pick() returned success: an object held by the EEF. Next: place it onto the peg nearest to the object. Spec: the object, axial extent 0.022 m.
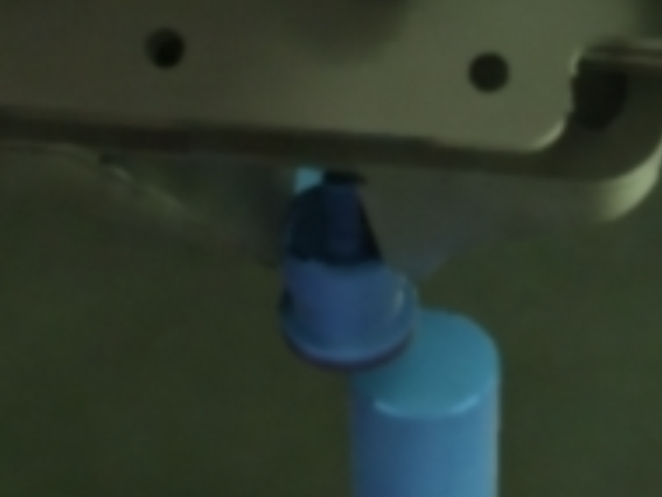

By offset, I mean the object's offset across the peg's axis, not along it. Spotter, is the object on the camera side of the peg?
No
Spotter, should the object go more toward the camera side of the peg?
Yes
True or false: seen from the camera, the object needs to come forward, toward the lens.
True
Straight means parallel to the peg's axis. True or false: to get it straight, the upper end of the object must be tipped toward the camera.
False
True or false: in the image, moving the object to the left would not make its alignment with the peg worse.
False
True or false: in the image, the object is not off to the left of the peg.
False
